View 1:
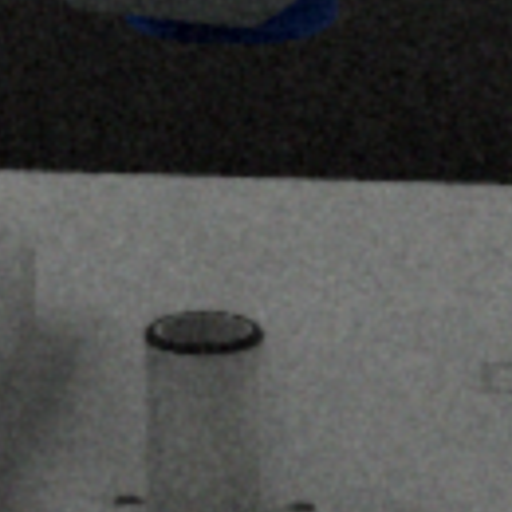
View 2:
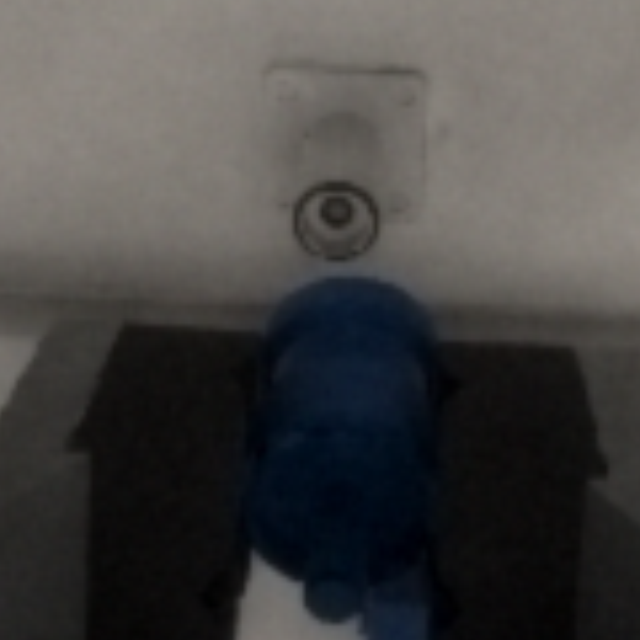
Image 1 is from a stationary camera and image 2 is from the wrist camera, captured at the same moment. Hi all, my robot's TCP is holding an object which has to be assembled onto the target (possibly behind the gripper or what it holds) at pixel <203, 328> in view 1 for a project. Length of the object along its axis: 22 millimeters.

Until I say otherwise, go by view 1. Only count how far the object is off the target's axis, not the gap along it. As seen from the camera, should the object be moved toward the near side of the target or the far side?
far

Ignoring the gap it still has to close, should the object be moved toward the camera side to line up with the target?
No

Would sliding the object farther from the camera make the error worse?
No

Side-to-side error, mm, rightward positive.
1.9 mm
